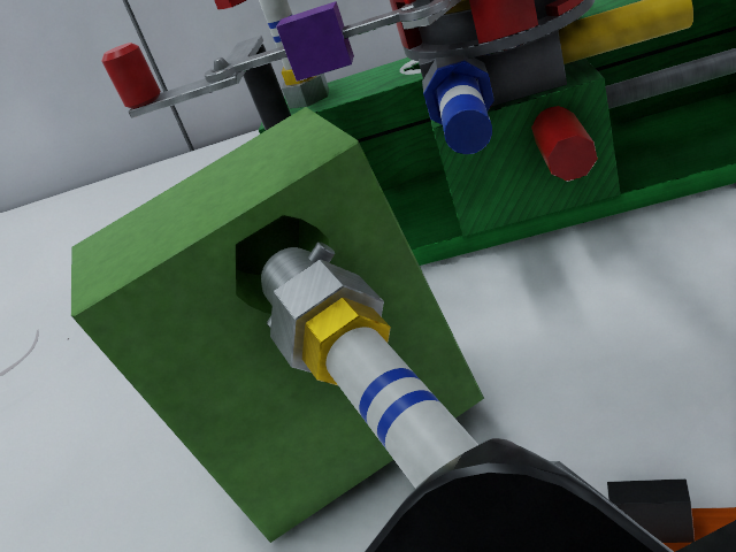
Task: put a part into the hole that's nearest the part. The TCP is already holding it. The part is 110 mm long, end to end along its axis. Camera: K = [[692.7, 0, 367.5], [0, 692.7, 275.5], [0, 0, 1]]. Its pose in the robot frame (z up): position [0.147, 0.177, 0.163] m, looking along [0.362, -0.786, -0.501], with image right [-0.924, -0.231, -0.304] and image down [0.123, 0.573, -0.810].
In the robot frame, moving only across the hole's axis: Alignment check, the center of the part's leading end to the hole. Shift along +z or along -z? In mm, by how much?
0 mm
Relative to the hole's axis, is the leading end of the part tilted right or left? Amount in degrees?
left, 8.4°
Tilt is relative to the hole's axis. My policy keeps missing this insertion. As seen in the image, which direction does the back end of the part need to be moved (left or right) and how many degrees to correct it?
Left, 8.4 degrees
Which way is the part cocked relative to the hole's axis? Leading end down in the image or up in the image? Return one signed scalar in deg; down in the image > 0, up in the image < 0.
-8.6
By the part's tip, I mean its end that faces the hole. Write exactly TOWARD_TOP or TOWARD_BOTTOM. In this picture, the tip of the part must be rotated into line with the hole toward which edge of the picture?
TOWARD_BOTTOM
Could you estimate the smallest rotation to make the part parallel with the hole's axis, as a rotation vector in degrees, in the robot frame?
[9, 6, -5]
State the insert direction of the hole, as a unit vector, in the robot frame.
[0.59, -0.81, 0.00]
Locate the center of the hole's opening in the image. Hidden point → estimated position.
(282, 266)
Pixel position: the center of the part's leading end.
(287, 271)
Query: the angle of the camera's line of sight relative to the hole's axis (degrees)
27.0°
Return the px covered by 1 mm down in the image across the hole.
3.6
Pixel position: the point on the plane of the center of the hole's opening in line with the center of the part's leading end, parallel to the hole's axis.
(284, 267)
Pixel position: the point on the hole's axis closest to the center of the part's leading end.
(286, 271)
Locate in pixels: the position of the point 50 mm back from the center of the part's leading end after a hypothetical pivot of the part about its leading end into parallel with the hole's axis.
(356, 373)
